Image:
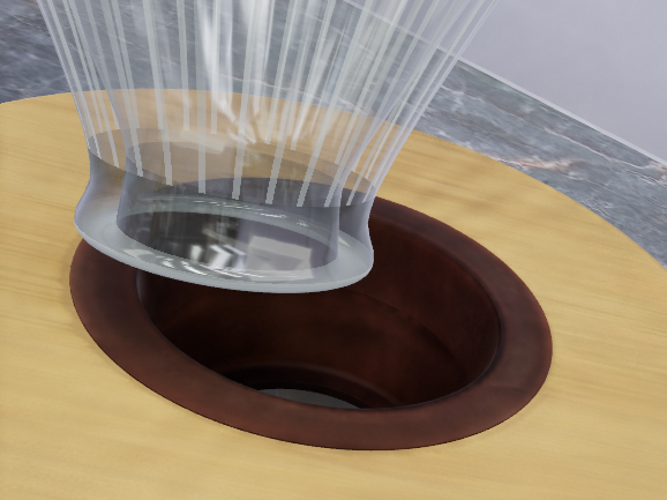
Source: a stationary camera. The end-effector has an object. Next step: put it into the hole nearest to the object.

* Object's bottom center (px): [229, 247]
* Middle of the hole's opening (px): [329, 294]
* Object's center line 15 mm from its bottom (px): [243, 120]
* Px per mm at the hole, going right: 7.8
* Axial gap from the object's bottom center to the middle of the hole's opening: 8.5 mm
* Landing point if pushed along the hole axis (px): [222, 305]
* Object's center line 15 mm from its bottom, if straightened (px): [242, 131]
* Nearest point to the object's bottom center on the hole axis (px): [339, 238]

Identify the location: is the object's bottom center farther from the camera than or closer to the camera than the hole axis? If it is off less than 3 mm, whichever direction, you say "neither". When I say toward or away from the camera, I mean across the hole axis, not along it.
Closer

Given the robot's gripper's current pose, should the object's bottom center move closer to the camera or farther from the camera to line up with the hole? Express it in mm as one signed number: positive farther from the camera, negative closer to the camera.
+6.9

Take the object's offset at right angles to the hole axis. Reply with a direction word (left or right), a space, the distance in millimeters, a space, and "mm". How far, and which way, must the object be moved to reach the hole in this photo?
right 12.6 mm

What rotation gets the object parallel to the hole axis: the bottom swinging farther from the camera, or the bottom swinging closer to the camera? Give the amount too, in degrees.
15 deg farther

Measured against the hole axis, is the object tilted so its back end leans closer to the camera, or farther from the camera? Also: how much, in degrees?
15 deg farther

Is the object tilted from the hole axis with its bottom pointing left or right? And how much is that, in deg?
1 deg right
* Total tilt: 15 deg
